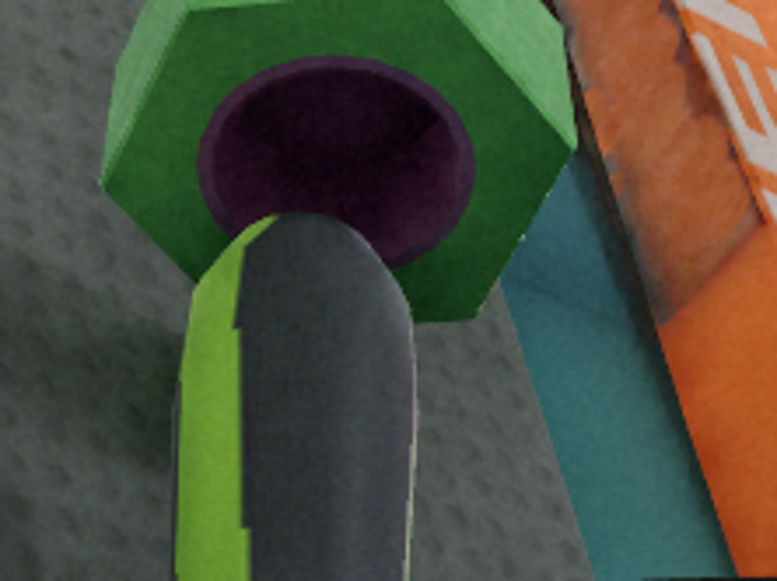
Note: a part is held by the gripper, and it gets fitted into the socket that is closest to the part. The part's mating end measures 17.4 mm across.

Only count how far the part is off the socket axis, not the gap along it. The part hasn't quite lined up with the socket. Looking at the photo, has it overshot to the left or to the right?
It has overshot to the left.
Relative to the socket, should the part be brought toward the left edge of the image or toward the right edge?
It should be brought toward the right edge.
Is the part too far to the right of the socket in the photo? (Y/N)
N
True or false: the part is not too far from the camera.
False
